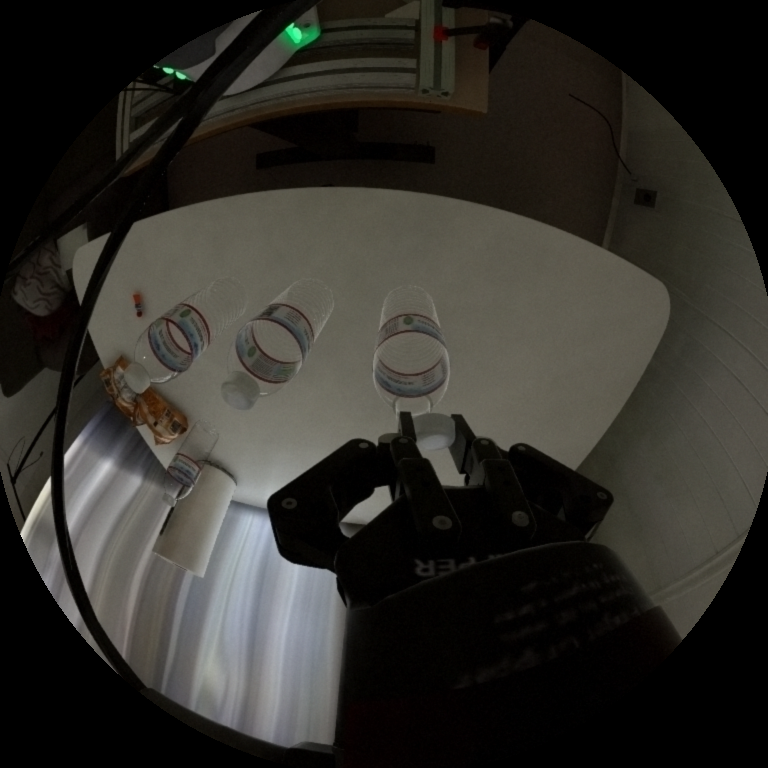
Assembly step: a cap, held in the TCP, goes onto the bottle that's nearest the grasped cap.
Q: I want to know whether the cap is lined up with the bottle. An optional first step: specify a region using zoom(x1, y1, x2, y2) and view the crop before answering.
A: zoom(350, 350, 480, 480)
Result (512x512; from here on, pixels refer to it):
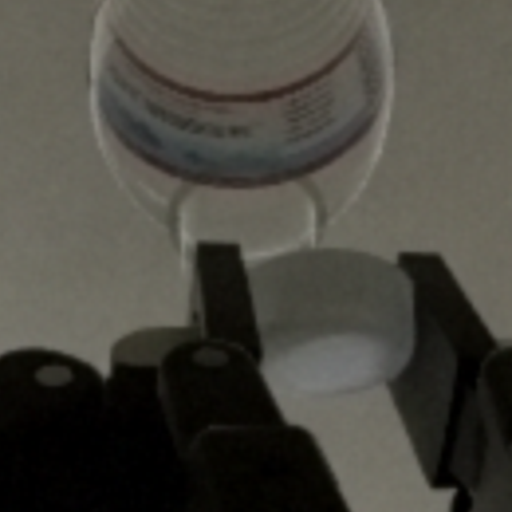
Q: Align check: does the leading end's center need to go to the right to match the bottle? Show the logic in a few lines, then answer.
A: Leading end at (321, 295), bottle at (249, 263)
Gap along the axis ≈ 10.8 mm
Pushed straight on, it lands at (316, 247)
Its miss has a component of 68.2 px to the right
Scale that way ≈ 6.12 px/mm
Offset = 68.2 / 6.12 = 11.1 mm
So: no
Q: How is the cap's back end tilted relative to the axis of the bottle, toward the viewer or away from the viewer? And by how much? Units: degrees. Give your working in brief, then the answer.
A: Leading end at (321, 295)
10 mm back along its center line: (324, 353)
If it were straight, that would be at (326, 344)
The difference has a component of 10.2 px away from the viewer
At about 4.34 px/mm, that's 10.2 / 4.34 = 2.4 mm
Its back end leans asin(2.4 / 10) = 14° that way, so its leading end points toward the viewer
So: away, 14°
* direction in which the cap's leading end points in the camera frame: [0.05, -0.78, 0.62]
